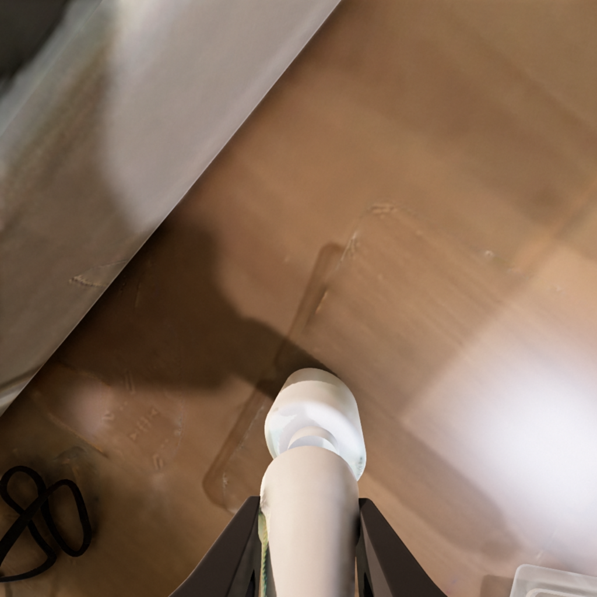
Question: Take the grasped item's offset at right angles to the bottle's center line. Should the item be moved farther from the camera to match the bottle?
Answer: Yes
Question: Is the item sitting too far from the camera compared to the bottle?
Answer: No
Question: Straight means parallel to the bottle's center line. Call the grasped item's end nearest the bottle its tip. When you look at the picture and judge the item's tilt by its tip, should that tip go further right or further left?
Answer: The tip should go further right.
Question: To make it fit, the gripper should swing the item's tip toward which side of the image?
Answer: Right
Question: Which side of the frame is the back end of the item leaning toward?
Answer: Right
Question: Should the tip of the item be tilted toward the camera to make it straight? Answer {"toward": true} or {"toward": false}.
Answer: {"toward": false}
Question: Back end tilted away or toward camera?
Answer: away
